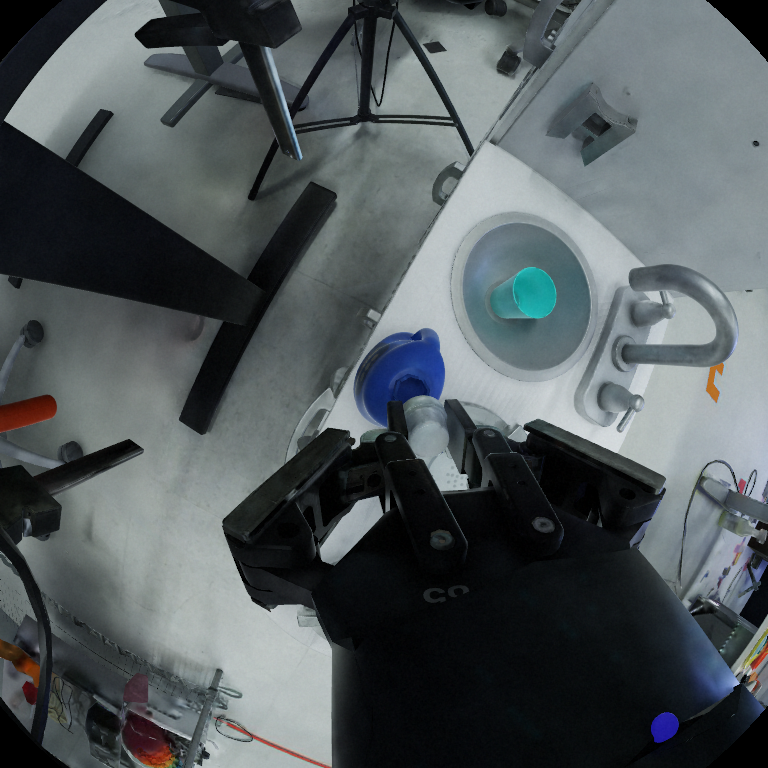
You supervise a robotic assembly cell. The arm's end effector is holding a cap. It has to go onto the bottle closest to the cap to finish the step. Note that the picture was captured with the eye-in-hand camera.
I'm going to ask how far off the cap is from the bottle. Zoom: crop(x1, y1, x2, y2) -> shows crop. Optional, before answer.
crop(340, 340, 490, 490)
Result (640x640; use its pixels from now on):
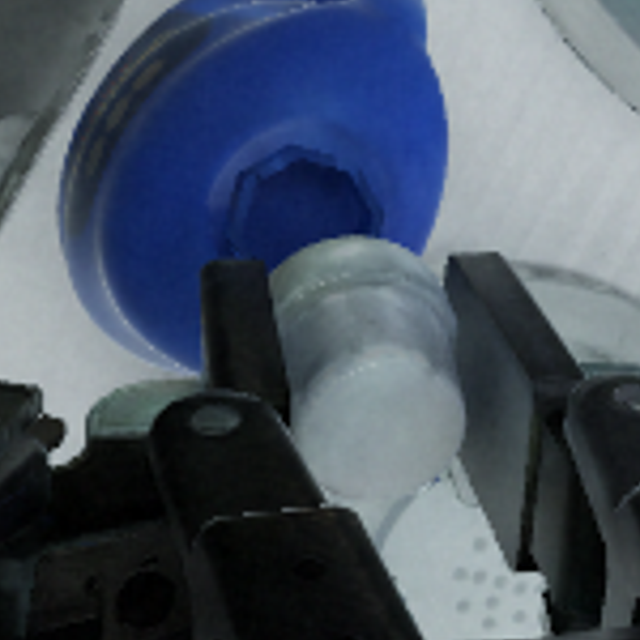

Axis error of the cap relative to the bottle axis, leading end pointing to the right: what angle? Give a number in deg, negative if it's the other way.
2

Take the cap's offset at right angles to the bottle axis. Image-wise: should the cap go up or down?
Up

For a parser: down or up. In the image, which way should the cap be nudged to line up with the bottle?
up

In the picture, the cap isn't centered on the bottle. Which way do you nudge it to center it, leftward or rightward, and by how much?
Leftward, 3.7 mm

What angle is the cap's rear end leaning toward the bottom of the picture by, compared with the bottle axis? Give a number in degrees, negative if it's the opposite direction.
19

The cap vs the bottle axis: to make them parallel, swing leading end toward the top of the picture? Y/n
No
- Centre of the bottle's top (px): (307, 226)
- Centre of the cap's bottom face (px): (347, 325)
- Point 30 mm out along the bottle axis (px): (360, 259)
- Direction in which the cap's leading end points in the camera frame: [-0.06, -0.40, 0.91]
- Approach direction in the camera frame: [-0.10, -0.09, 0.99]
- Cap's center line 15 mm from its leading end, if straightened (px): (375, 350)
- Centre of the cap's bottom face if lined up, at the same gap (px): (318, 232)
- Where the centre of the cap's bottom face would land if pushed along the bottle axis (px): (335, 315)
